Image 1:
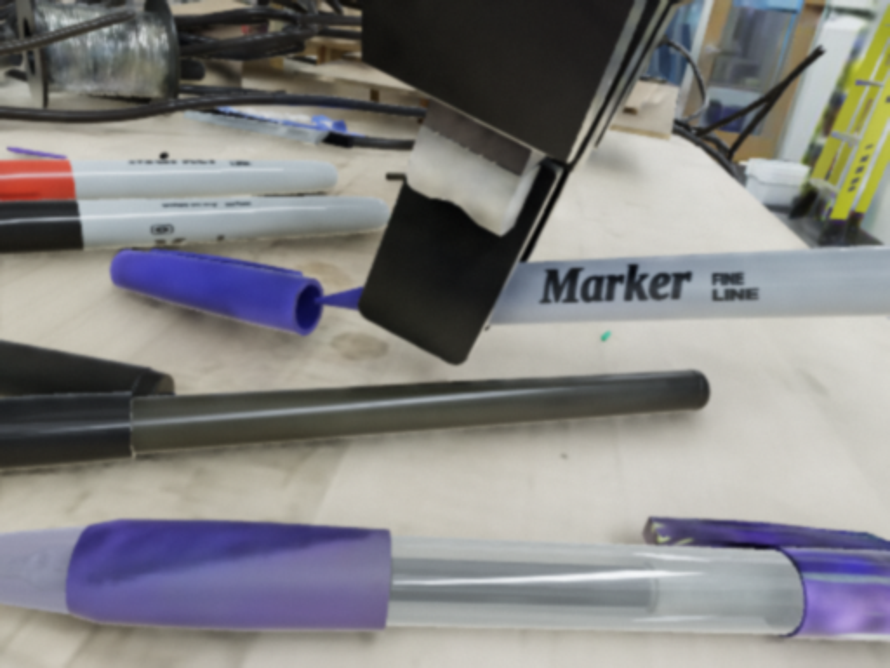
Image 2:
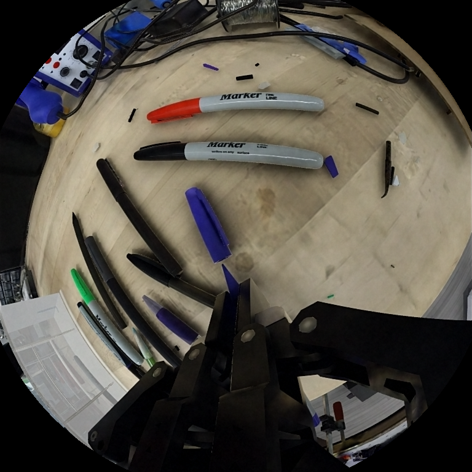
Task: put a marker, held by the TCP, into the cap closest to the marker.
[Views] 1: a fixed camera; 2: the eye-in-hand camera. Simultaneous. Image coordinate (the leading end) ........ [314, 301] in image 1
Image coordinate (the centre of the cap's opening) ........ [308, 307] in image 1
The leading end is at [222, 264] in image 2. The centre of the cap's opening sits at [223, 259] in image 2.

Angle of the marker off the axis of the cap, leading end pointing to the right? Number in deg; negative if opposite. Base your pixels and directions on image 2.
-1
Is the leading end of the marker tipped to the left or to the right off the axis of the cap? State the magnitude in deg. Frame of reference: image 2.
1 deg left
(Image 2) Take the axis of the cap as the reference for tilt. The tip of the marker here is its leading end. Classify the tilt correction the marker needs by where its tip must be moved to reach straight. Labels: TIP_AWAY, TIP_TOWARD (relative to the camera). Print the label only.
TIP_TOWARD
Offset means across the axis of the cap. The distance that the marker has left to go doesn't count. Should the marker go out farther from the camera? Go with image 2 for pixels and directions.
Yes
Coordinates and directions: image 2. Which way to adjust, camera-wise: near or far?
Far.
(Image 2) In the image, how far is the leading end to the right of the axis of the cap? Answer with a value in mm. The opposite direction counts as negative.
-1.8
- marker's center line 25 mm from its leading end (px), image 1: [433, 296]
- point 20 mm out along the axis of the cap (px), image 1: [398, 325]
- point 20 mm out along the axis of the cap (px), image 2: [238, 289]
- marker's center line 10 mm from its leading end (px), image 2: [230, 279]
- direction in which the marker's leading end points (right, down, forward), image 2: [-0.46, -0.82, 0.35]
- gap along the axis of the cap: 2.3 mm
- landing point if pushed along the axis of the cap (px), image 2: [220, 260]
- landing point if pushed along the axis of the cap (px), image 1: [305, 299]
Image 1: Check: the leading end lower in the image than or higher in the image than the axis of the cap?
higher
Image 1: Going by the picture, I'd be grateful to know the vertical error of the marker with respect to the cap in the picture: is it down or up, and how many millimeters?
Up, 1.4 mm
